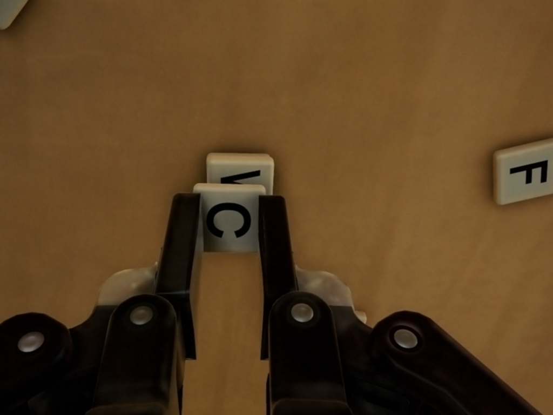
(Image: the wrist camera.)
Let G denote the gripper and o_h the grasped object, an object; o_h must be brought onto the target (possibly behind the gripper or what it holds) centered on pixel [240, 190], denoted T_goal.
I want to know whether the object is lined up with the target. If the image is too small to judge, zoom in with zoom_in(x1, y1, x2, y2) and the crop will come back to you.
zoom_in(170, 120, 310, 260)
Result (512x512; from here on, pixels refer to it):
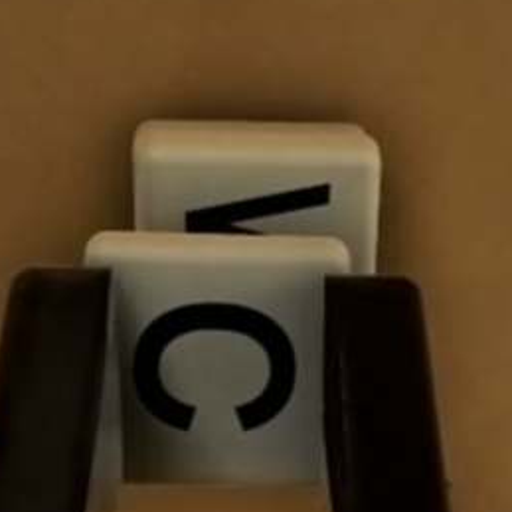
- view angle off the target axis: 31.9°
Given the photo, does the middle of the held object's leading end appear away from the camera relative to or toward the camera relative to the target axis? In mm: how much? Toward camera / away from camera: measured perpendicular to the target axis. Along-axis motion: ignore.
0 mm
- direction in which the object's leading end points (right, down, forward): [-0.07, -0.37, 0.93]
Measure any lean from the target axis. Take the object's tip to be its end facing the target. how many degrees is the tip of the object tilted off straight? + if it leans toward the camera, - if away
-11.9°
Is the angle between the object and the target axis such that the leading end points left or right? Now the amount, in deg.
left, 0.1°
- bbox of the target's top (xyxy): [137, 150, 382, 355]
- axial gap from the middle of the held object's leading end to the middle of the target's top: 13 mm
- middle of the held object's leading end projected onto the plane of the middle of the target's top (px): (220, 254)
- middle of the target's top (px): (258, 256)
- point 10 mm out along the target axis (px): (258, 326)
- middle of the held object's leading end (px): (216, 350)
